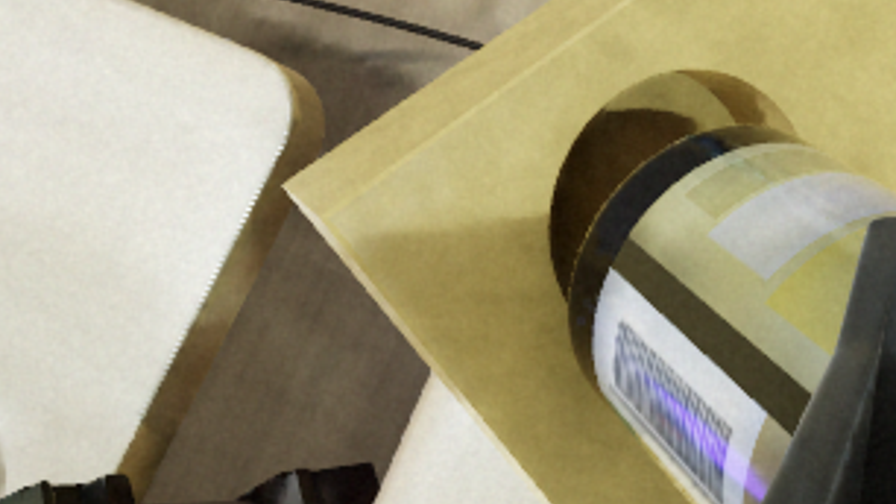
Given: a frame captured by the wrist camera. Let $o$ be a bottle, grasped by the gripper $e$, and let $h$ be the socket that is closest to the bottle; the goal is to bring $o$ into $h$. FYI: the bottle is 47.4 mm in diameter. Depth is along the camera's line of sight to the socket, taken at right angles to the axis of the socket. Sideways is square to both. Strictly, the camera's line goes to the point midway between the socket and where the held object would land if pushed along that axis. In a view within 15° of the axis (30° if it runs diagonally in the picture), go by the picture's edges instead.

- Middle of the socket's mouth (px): [691, 217]
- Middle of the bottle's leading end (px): [707, 268]
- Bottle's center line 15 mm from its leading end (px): [762, 313]
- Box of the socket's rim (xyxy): [548, 69, 814, 364]
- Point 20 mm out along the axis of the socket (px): [755, 238]
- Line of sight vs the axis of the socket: 29°
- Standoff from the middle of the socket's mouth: 13.9 mm
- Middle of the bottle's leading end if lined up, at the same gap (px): [734, 231]
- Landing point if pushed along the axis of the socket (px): [665, 251]
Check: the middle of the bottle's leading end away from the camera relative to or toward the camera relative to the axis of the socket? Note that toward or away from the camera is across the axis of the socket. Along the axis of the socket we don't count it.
Toward
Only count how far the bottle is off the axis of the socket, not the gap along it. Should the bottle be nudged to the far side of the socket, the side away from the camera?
Yes
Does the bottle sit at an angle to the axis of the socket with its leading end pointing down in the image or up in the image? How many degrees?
Up, 11°
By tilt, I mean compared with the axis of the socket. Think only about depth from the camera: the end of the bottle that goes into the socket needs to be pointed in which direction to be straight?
Away from the camera
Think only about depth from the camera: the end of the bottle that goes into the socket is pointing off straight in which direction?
Toward the camera
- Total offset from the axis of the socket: 6.9 mm
